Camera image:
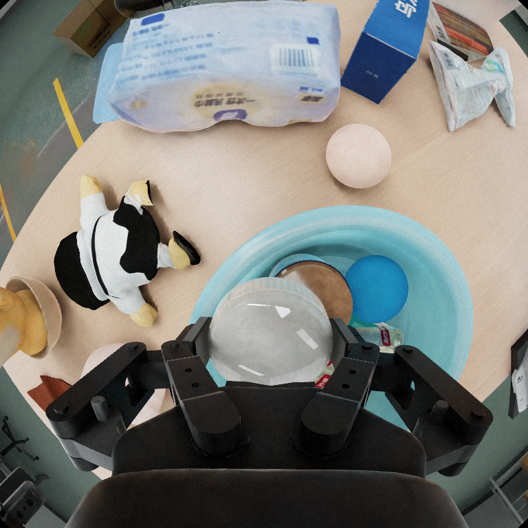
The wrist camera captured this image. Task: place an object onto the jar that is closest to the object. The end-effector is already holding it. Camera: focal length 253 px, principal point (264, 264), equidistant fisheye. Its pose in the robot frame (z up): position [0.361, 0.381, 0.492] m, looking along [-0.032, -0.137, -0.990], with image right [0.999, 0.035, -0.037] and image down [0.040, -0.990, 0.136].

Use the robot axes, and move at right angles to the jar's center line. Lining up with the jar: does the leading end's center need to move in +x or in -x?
+x

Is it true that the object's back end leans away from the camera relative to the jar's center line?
yes

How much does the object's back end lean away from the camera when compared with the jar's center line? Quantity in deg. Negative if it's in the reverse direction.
11

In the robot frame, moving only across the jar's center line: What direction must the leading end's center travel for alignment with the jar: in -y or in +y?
+y

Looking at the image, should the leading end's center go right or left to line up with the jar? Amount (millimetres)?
right, 29 mm

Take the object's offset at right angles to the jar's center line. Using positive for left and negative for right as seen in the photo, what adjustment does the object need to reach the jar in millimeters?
-29 mm

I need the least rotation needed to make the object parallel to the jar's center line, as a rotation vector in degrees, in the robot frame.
[-11, -1, 0]

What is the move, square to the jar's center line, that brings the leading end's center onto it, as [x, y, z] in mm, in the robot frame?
[28.7, 4.5, 0.0]

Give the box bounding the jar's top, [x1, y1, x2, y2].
[267, 266, 353, 348]

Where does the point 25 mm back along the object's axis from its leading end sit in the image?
(270, 356)

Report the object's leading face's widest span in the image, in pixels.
114 px

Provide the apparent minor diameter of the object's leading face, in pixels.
95 px

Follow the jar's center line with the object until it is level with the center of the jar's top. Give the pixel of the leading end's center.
(270, 314)

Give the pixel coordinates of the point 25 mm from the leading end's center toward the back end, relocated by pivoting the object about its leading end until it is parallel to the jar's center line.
(269, 348)
